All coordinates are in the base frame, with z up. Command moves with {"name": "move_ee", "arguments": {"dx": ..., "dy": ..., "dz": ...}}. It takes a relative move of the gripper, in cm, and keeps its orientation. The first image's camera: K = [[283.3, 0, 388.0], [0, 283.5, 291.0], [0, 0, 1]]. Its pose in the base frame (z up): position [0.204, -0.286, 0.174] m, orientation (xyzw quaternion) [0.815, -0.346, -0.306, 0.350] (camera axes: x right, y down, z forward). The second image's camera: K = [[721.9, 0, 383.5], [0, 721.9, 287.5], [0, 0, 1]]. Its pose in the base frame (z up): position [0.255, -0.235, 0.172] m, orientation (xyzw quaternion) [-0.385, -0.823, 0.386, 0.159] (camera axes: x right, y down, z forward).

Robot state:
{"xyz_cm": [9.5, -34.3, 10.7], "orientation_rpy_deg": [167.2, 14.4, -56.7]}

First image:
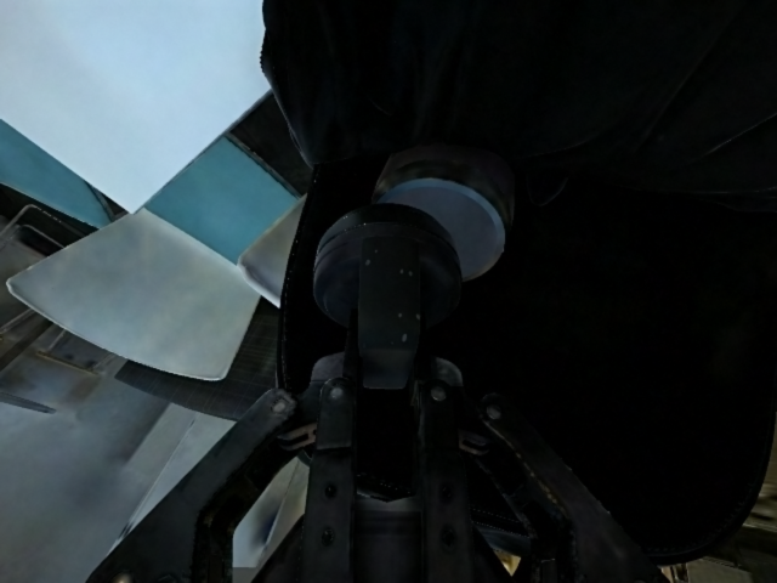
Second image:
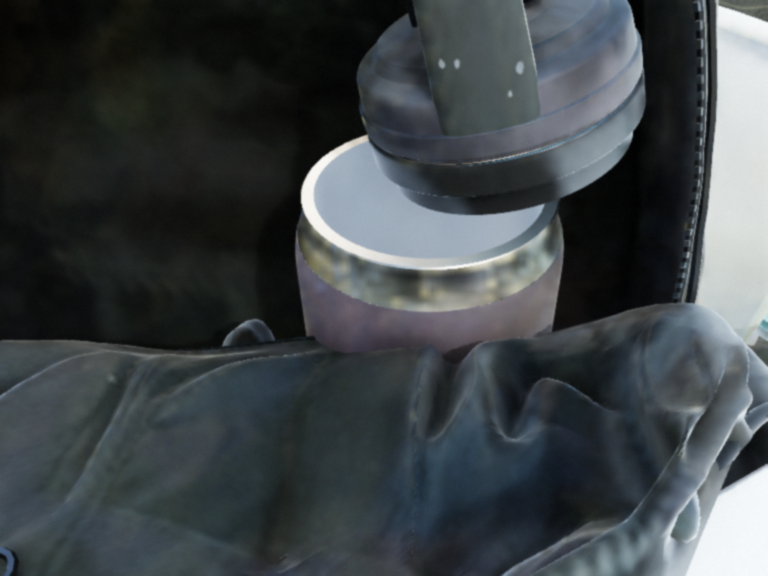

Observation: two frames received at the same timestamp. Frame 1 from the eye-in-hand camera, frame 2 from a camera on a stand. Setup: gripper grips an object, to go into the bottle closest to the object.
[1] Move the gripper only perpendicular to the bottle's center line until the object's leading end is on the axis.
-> {"name": "move_ee", "arguments": {"dx": 1.7, "dy": -1.7, "dz": 0.0}}
